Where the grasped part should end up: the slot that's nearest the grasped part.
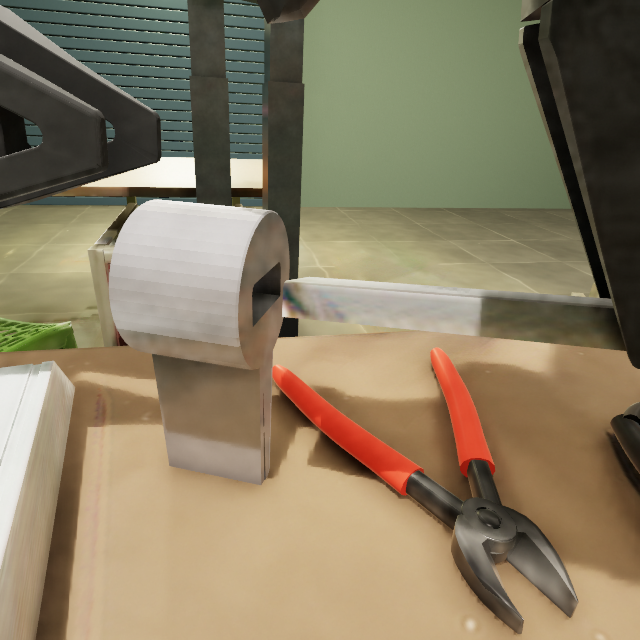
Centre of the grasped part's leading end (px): (297, 295)
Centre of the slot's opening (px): (267, 291)
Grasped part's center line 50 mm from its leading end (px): (469, 309)
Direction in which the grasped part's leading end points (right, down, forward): [-0.96, -0.09, 0.27]
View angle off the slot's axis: 73°
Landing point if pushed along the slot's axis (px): (265, 290)
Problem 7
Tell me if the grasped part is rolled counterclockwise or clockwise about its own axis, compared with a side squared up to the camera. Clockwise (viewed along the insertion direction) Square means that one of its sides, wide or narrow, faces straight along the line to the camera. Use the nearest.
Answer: Counterclockwise
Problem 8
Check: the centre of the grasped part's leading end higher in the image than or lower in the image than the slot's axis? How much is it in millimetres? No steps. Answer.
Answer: Higher, 0.1 mm
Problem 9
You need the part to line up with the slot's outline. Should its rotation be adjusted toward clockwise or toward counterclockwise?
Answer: It should be adjusted toward counterclockwise.
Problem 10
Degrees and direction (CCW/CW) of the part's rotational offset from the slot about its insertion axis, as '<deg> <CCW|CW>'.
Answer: 14 CW
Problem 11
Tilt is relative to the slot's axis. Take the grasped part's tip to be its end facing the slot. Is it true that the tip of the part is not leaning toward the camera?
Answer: Yes
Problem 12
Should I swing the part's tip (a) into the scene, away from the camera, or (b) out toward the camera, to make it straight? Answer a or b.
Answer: b
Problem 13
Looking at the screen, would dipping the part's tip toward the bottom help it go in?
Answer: No
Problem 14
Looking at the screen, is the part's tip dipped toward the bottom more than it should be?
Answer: Yes
